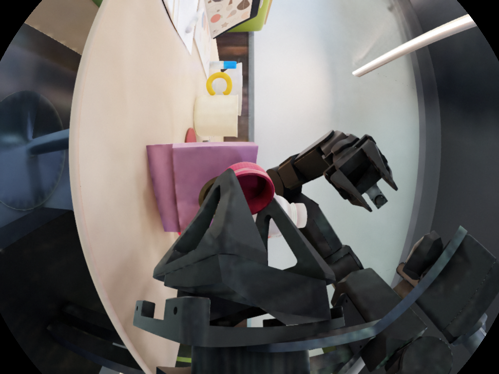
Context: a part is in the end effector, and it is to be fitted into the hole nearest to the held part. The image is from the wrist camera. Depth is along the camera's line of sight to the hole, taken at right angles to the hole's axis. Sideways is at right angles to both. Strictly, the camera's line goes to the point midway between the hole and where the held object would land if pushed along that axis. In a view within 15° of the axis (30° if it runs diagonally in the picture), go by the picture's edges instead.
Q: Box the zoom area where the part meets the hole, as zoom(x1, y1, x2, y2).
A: zoom(120, 80, 290, 250)
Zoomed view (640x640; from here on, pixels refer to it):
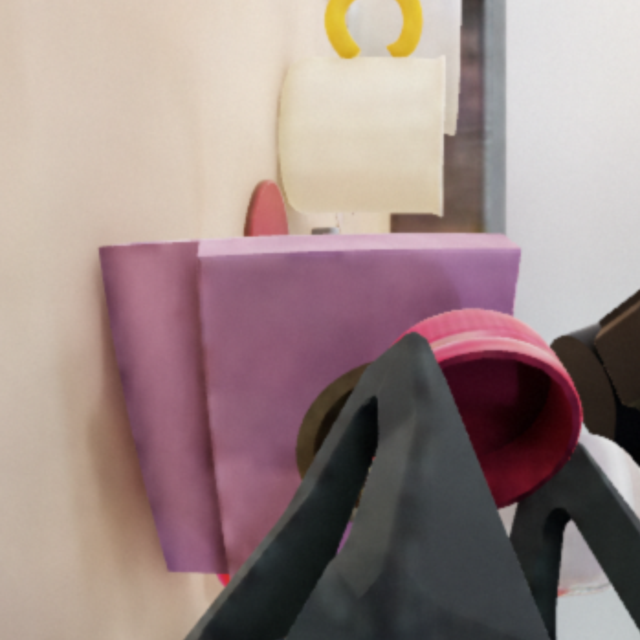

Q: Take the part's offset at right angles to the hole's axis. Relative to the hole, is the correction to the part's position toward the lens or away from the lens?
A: Away from the lens

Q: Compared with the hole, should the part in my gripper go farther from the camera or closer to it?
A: It should go farther from the camera.

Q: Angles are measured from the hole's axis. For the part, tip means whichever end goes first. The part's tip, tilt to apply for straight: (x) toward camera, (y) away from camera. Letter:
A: y

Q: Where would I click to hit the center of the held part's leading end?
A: (462, 386)

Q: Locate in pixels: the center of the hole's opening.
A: (394, 446)

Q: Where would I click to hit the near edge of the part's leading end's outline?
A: (428, 314)

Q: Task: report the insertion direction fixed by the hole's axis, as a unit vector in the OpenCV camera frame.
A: [-0.32, -0.47, 0.82]

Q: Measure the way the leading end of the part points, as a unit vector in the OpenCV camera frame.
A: [-0.21, -0.60, 0.78]

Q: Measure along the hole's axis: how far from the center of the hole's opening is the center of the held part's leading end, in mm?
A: 27.6 mm

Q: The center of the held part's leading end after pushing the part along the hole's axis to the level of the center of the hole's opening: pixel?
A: (429, 336)
